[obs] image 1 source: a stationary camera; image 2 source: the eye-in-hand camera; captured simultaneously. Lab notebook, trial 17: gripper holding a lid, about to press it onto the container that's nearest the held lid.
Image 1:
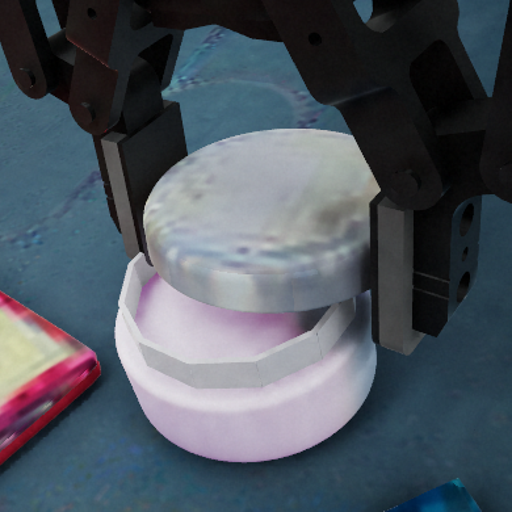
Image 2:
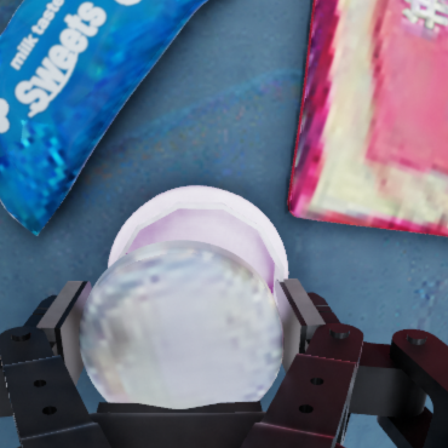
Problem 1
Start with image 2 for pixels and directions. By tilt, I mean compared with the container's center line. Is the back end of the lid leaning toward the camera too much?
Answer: No
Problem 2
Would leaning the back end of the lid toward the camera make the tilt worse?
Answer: No
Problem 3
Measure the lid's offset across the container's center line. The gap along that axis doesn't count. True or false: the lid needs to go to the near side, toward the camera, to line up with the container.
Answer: True
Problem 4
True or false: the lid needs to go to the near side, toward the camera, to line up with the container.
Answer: True
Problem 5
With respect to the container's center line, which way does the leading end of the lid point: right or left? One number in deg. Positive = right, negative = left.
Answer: 1
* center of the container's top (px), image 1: [232, 275]
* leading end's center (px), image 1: [277, 229]
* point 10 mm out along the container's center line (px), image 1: [223, 243]
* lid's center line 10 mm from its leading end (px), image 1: [273, 192]
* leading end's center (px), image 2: [181, 334]
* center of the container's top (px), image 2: [198, 289]
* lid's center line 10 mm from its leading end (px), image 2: [181, 350]
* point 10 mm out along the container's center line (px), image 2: [200, 298]
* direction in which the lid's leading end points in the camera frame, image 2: [-0.03, -0.22, 0.97]
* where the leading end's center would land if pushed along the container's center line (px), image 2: [181, 328]
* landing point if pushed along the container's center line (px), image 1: [281, 247]
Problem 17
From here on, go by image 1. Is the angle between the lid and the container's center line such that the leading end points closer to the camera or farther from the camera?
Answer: closer
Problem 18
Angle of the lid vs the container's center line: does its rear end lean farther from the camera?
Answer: yes
